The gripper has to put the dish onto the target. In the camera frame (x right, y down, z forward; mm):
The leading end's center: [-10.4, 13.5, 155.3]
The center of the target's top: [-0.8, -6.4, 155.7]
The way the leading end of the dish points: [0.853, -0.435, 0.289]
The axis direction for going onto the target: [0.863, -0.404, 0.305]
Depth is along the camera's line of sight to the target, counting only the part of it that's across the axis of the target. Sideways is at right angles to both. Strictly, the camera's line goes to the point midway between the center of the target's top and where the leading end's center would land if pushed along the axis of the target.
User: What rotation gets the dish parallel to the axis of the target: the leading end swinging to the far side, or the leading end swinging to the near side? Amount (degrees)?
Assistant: far side, 1.0 degrees
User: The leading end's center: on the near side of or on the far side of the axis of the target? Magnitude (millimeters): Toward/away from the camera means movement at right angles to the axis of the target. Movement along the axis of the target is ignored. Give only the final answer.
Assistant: far side, 4.9 mm
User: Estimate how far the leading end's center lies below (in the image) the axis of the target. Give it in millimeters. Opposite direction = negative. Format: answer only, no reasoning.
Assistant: 13.9
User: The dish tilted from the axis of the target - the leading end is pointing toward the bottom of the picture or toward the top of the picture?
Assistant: up
